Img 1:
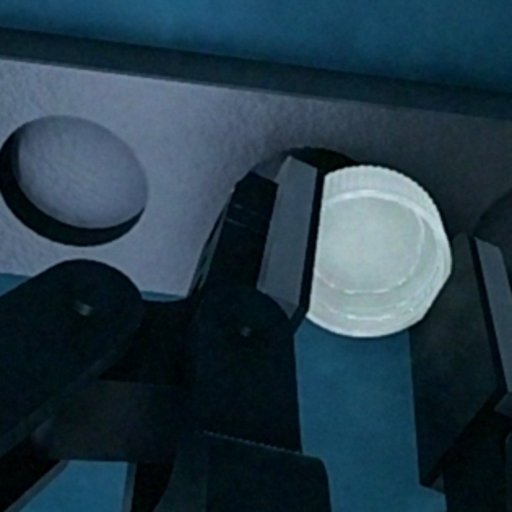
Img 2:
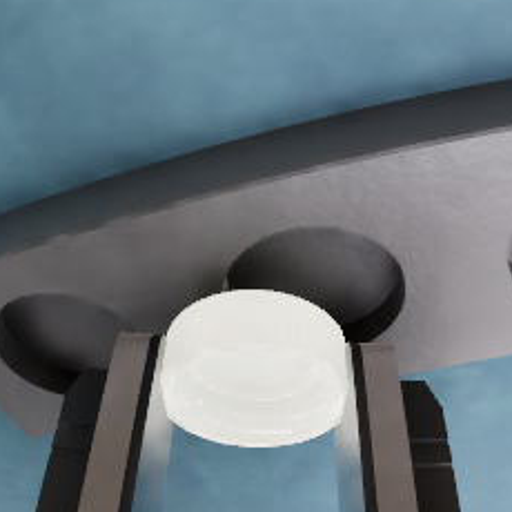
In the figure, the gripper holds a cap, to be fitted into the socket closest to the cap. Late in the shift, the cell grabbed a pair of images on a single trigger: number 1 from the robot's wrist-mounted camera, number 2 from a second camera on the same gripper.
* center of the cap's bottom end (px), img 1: (363, 233)
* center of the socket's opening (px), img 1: (310, 214)
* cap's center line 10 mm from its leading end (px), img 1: (365, 263)
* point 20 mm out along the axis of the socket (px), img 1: (301, 280)
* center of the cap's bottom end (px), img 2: (256, 345)
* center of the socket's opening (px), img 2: (314, 297)
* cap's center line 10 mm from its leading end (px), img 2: (253, 397)
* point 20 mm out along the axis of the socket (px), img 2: (319, 396)
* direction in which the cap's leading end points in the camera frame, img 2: [0.02, -0.80, 0.60]
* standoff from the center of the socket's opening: 6 mm
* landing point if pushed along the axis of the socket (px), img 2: (257, 316)
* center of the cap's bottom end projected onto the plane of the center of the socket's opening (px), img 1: (363, 214)

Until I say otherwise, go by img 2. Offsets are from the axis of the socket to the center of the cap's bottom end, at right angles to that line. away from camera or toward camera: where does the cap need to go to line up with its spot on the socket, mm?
toward camera, 4 mm

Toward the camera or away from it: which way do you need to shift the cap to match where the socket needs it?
Toward

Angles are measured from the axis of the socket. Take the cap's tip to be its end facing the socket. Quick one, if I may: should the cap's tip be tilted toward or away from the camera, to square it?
Away

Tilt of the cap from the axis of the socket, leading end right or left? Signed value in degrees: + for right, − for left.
0.6
